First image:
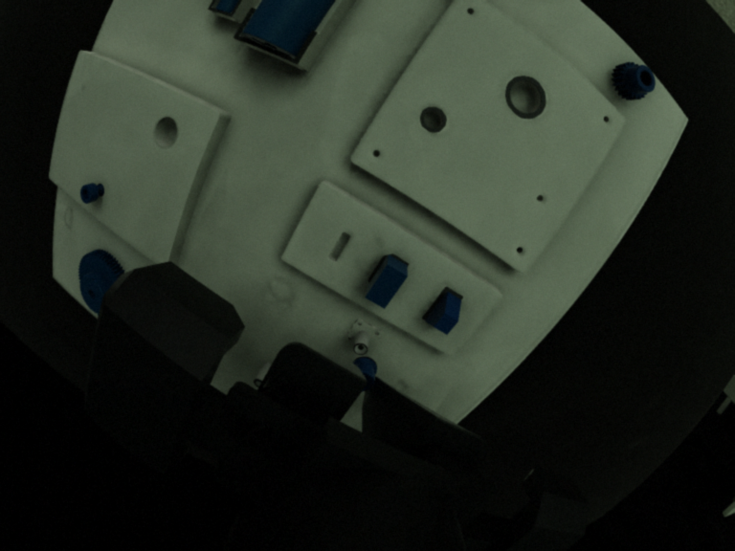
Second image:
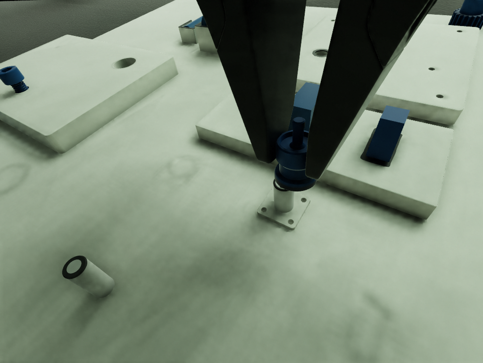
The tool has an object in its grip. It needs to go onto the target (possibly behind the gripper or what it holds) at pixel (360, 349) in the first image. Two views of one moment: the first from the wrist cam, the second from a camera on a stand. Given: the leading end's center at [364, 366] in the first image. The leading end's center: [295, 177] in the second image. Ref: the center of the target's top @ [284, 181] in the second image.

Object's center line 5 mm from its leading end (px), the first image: [363, 371]
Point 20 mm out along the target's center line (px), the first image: [355, 371]
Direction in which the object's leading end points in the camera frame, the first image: [0.09, -0.28, 0.96]
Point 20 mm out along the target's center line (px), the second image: [285, 141]
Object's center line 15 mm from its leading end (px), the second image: [297, 140]
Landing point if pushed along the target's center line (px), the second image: [294, 193]
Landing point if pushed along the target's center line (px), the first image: [366, 357]
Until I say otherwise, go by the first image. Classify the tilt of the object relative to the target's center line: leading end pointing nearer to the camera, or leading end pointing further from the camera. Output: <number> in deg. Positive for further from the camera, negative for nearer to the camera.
6
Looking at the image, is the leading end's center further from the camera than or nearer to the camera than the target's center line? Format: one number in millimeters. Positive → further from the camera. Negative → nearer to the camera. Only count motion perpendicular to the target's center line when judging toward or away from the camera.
5.0
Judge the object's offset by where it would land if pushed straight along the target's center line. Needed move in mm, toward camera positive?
5.0 mm
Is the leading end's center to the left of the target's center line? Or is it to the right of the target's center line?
Right
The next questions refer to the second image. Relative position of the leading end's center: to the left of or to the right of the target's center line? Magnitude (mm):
Right, 4.0 mm
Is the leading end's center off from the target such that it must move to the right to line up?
No
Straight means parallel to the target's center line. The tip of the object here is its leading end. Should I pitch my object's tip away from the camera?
Yes.
